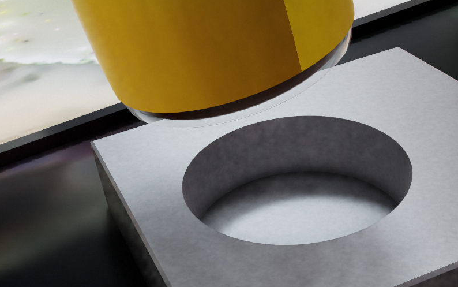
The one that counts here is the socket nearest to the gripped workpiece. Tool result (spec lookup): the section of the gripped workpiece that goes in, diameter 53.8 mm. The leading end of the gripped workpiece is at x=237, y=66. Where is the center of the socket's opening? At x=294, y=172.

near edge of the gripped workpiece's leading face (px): x=239, y=124
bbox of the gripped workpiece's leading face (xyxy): [129, 12, 353, 132]
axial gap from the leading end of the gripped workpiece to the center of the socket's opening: 29.4 mm
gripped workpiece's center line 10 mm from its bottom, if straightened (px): x=232, y=22
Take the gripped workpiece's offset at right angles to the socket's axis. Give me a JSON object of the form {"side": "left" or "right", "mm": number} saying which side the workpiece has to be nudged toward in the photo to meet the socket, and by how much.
{"side": "right", "mm": 10.5}
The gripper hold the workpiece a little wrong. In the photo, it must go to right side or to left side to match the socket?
Right side
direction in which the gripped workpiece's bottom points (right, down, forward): [0.31, 0.76, 0.57]
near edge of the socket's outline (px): x=304, y=243
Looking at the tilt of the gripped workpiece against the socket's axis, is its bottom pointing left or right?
right
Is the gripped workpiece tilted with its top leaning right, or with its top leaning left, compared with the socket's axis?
left
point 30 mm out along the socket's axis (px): x=285, y=56
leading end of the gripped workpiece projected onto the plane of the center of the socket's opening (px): x=251, y=179
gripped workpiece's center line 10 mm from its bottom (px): x=223, y=24
